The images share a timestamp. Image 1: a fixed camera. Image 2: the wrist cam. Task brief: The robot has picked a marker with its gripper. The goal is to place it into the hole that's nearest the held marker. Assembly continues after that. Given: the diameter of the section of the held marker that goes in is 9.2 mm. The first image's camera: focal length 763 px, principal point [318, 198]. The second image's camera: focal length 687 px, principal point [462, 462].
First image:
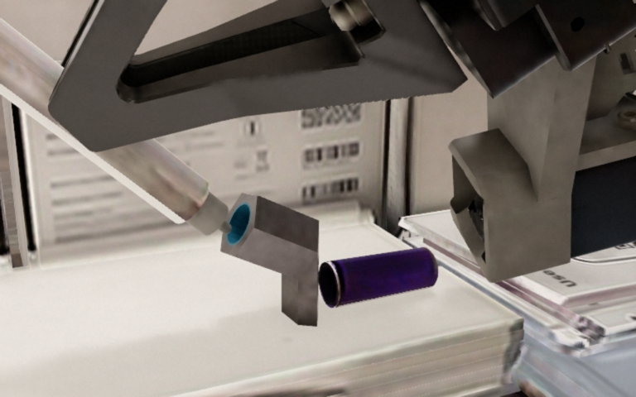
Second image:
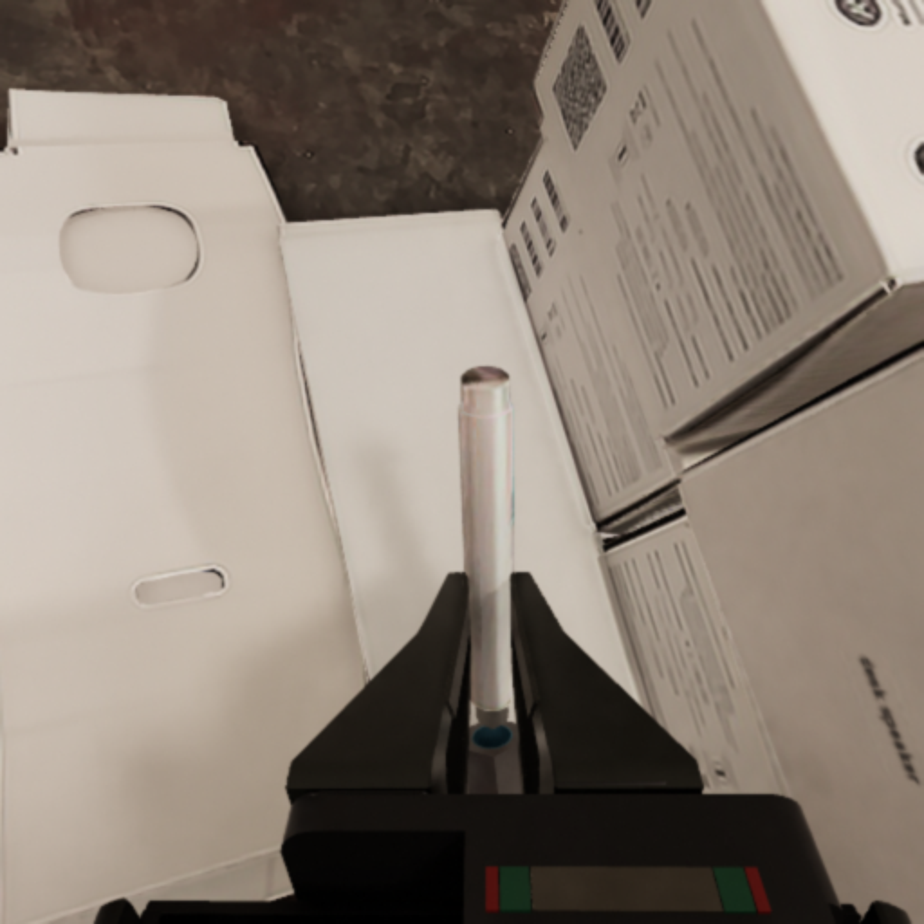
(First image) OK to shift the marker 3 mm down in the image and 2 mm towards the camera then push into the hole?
Not yet. That move goes the wrong way. Swing the marker's back end 15° down in the image and 3° away from the camera, pivoting on its leading end. Move the marker 3 mm up in the image and 2 mm towards the camera. Then guide it straight in.
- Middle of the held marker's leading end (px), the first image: [230, 231]
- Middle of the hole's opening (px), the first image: [238, 223]
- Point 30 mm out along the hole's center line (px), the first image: [128, 181]
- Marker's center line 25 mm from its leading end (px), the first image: [155, 174]
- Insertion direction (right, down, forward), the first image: [0.80, 0.34, 0.50]
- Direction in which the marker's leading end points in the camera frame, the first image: [0.65, 0.56, 0.51]
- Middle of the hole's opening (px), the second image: [492, 736]
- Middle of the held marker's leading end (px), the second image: [492, 727]
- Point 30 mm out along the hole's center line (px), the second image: [481, 638]
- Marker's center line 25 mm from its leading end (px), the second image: [491, 661]
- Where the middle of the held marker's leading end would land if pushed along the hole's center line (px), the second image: [492, 729]
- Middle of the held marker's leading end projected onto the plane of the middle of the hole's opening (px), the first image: [232, 232]
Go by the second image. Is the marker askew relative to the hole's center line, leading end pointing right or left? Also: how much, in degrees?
4° left
